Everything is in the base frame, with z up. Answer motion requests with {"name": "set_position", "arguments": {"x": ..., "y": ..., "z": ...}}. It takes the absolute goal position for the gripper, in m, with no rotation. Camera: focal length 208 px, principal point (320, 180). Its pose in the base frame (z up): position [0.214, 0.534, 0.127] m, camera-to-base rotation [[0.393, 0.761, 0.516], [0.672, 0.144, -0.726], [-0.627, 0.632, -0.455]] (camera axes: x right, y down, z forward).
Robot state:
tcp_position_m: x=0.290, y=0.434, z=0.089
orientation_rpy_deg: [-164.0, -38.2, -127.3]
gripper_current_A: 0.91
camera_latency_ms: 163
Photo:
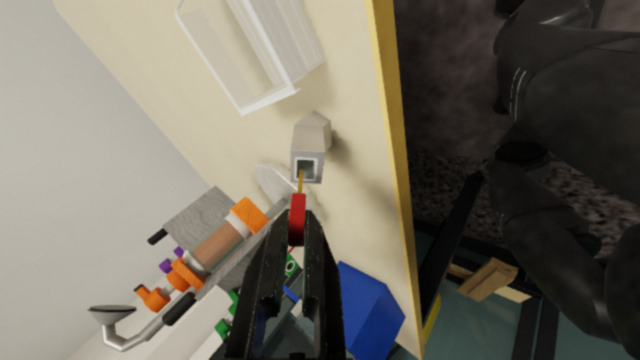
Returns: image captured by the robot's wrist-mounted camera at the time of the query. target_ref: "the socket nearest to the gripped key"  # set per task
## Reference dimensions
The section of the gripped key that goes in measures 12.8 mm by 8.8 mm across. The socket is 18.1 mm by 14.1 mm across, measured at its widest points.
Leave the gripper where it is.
{"name": "set_position", "arguments": {"x": 0.290, "y": 0.434, "z": 0.089}}
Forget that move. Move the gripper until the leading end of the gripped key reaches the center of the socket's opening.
{"name": "set_position", "arguments": {"x": 0.289, "y": 0.436, "z": 0.086}}
